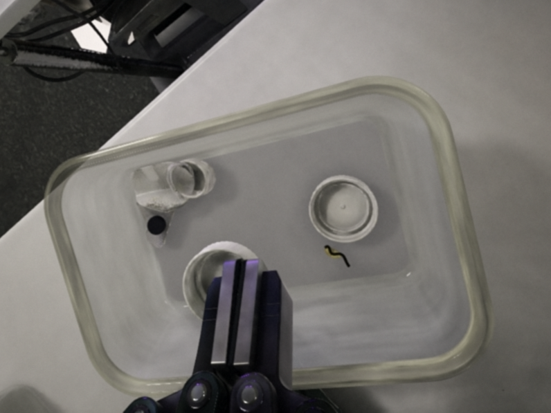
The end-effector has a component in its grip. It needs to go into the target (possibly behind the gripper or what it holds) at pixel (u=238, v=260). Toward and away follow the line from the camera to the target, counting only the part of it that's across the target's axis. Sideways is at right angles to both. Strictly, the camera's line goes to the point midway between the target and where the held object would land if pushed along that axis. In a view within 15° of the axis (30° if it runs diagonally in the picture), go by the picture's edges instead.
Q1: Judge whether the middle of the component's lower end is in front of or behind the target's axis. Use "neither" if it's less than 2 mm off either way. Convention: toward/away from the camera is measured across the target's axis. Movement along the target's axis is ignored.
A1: Behind

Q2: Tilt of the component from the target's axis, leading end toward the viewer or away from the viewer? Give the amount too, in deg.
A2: Away, 4.1 degrees

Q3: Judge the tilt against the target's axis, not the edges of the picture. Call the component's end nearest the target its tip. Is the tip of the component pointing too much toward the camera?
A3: No
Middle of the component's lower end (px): (228, 279)
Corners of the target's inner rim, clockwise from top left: (37, 174), (427, 69), (497, 370), (105, 394)
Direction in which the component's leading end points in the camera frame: [0.23, -0.07, 0.97]
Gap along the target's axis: 2.9 mm
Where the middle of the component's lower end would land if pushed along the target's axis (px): (230, 275)
